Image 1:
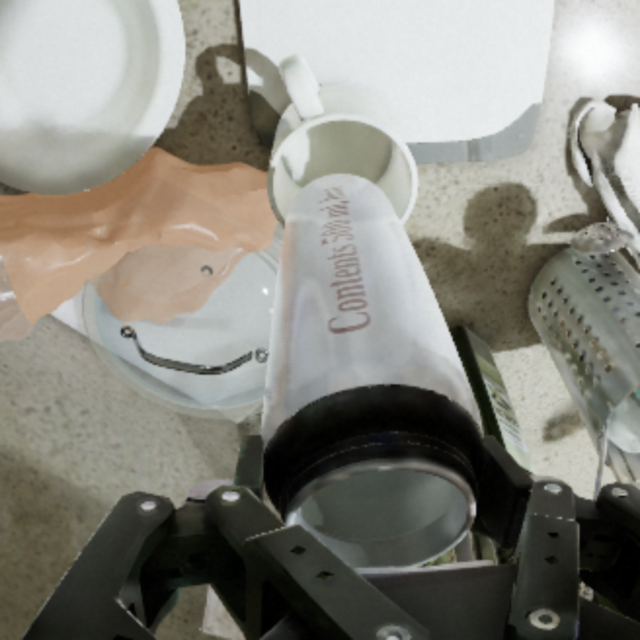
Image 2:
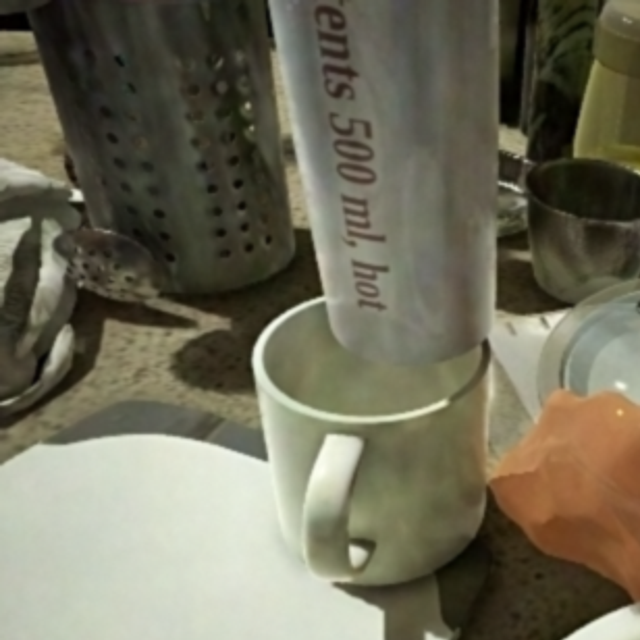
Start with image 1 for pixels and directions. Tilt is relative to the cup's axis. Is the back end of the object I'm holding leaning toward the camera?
Yes.
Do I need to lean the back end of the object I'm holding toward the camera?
No.
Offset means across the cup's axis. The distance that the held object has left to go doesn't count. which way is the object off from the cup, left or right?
left
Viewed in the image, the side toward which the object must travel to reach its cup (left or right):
Right
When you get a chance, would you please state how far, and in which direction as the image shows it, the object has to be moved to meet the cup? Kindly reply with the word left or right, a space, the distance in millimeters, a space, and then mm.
right 4.8 mm
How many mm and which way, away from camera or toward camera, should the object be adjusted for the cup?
24.7 mm toward the camera.
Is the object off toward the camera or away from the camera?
away from the camera
